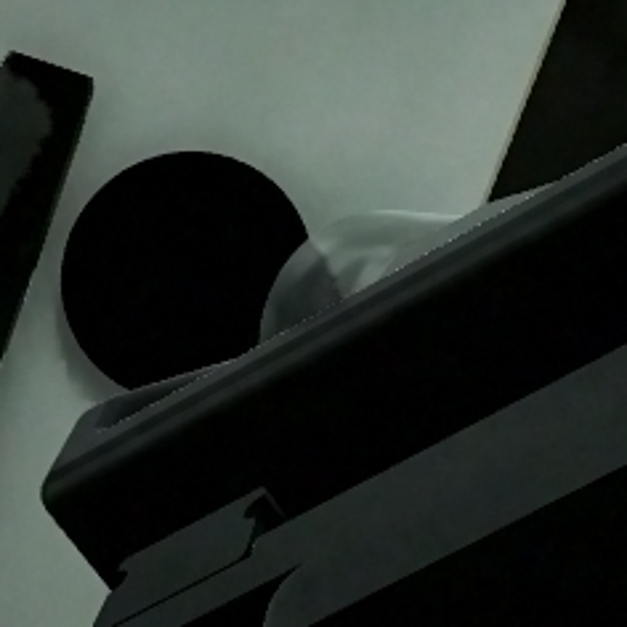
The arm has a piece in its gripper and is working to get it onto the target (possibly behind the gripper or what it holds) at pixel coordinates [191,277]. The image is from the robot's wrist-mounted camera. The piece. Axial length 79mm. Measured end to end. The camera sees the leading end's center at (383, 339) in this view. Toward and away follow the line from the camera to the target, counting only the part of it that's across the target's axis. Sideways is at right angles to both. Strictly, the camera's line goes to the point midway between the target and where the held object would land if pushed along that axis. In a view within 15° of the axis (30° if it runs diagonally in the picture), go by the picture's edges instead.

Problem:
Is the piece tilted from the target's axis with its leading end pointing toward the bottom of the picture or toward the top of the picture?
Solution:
Down
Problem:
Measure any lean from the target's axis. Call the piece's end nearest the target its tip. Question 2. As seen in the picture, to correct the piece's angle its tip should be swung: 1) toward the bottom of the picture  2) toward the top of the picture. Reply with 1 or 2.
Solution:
2
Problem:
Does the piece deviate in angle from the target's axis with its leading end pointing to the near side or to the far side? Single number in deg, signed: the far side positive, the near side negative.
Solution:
-2
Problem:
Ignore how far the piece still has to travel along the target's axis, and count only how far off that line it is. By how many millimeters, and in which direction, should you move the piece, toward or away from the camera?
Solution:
20 mm toward the camera
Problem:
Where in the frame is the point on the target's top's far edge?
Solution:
(298, 334)
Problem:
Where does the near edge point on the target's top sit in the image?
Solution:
(78, 217)
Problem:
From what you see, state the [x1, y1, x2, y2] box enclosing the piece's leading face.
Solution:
[259, 210, 498, 469]
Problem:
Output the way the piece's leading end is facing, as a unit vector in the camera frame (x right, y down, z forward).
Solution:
[-0.48, -0.03, 0.88]
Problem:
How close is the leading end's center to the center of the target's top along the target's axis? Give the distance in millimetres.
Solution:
Hard to tell when looking along the axis: about 5 to 29 mm. A look from the side would settle it.
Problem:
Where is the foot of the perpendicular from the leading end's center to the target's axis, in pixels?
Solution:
(229, 299)
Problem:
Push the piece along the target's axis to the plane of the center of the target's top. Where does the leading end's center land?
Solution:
(334, 315)
